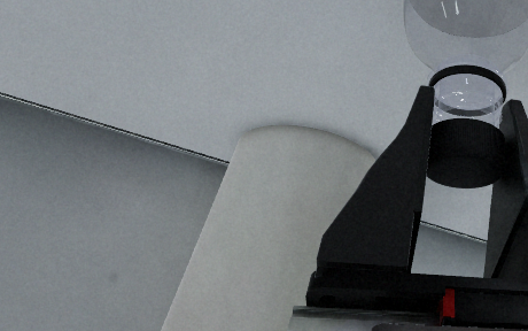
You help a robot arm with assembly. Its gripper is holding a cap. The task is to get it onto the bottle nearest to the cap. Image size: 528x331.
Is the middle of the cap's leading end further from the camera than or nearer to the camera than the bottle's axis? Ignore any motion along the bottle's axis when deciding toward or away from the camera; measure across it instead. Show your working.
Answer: Leading end at [465, 139], bottle at [465, 124]
Gap along the axis ≈ 5.4 mm
Pushed straight on, it lands at [465, 127]
Its miss has a component of 2.6 px further from the camera
Scale that way ≈ 1.39 px/mm
Offset = 2.6 / 1.39 = 1.9 mm
So: Further
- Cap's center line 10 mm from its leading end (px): [463, 163]
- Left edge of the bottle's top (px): [432, 122]
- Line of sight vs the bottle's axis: 58°
